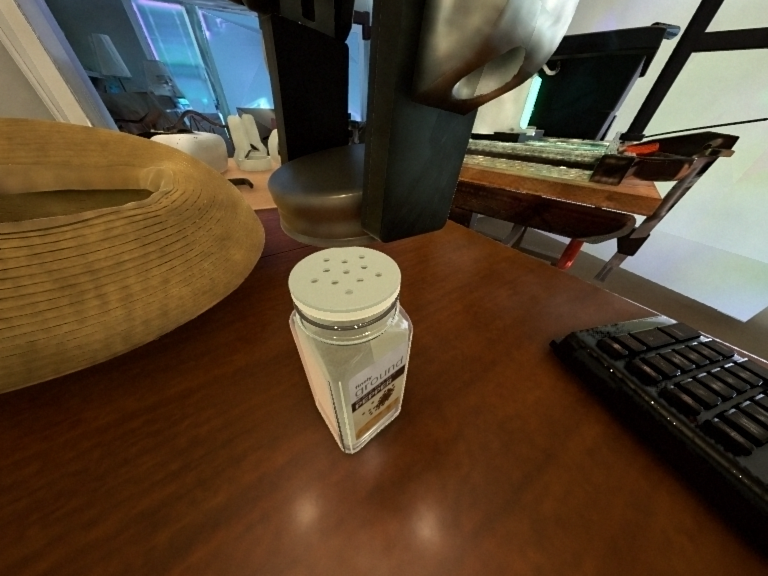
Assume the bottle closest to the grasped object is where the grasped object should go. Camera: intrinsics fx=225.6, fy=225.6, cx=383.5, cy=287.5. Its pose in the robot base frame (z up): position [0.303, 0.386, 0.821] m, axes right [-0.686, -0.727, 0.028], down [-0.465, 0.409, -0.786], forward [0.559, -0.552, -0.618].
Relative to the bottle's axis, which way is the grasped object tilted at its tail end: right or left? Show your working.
Leading end at (355, 206)
10 mm back along its center line: (348, 171)
If it were straight, that would be at (353, 170)
The difference has a component of 5.0 px left
At about 3.63 px/mm, that's 5.0 / 3.63 = 1.4 mm
Its tail end leans asin(1.4 / 10) = 8° that way, so its leading end points right
Answer: Left

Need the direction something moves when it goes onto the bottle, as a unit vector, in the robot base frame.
[0.00, 0.00, -1.00]

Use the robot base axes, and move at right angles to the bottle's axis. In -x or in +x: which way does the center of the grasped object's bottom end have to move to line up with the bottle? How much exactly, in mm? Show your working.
Move right ≈ -4.6 mm, along [-0.57, -0.82, 0.00]
Move away from the camera ≈ -1.7 mm, along [0.82, -0.57, 0.00]
x: -4.6 × -0.57 + -1.7 × 0.82 = 1.2 mm
Answer: 1.2 mm +x

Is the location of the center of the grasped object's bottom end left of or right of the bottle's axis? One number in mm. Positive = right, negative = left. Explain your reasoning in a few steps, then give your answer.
Leading end at (355, 206), bottle at (346, 271)
Gap along the axis ≈ 22.7 mm
Pushed straight on, it lands at (358, 268)
Its miss has a component of 12.6 px right
Scale that way ≈ 2.77 px/mm
Offset = 12.6 / 2.77 = 4.5 mm
Answer: +4.5

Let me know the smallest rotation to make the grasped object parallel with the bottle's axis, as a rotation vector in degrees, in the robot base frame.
[10, 0, 0]

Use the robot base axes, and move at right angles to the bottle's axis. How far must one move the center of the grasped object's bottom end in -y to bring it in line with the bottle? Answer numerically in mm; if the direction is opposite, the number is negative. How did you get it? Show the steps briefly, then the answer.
Move right ≈ -4.6 mm, along [-0.57, -0.82, 0.00]
Move away from the camera ≈ -1.7 mm, along [0.82, -0.57, 0.00]
y: -4.6 × -0.82 + -1.7 × -0.57 = 4.7 mm
Answer: -4.7

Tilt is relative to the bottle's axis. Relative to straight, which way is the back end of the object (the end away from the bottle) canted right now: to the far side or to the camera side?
Camera side
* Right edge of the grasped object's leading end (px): (427, 195)
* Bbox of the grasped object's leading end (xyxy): [281, 178, 429, 248]
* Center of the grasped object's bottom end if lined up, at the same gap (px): (340, 208)
